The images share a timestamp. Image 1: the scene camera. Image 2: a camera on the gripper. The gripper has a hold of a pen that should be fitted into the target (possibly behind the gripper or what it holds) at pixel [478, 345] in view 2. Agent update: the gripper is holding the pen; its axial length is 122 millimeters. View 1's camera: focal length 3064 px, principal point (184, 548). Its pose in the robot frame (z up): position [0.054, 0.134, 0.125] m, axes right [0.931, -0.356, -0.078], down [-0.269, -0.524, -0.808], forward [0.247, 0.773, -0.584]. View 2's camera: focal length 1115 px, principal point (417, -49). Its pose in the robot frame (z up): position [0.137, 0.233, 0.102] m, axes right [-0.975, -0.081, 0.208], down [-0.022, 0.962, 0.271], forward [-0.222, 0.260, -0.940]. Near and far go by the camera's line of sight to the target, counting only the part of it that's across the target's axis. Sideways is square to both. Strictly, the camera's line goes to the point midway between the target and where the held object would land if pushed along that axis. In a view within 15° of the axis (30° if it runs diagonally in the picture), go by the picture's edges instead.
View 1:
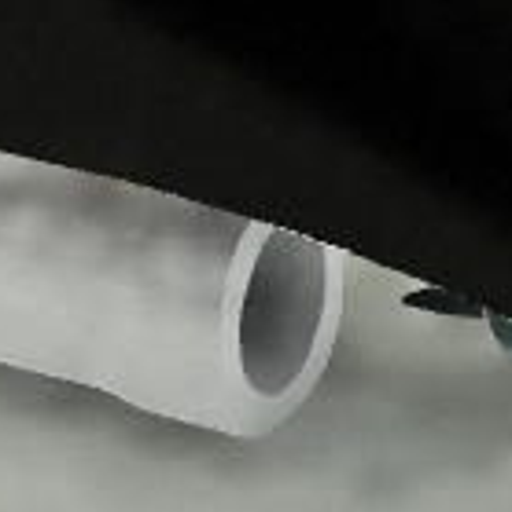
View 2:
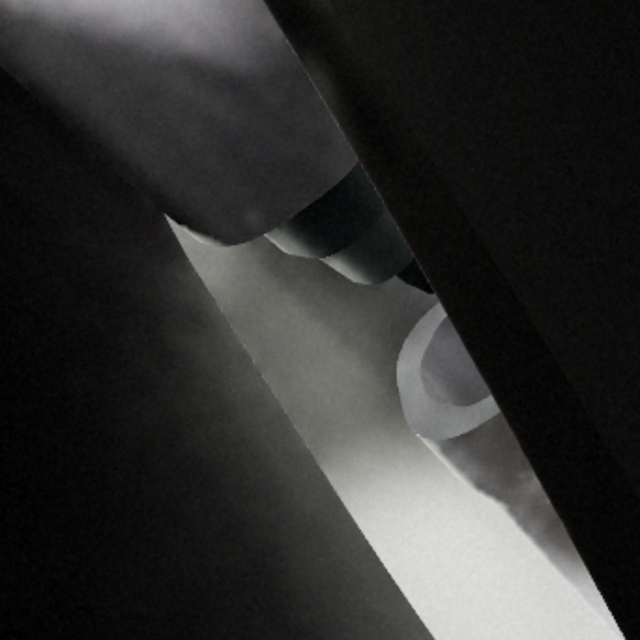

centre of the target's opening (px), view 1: (283, 306)
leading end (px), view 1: (404, 300)
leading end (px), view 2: (432, 290)
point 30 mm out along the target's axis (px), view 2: (259, 82)
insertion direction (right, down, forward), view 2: [0.55, 0.76, 0.35]
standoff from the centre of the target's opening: 9 mm
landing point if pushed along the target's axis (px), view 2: (491, 362)
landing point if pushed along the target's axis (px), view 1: (277, 272)
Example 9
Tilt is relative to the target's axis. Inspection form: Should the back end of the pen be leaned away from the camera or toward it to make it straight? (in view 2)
The back end should be leaned 15° away from the camera.
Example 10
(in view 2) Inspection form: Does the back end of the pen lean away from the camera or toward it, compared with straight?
The back end leans 15° toward the camera.
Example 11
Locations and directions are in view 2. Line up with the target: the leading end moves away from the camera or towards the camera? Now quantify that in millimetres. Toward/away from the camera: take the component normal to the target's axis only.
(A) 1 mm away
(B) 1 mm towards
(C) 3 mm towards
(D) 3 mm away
D
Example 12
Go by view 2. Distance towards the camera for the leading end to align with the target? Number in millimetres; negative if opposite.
-3
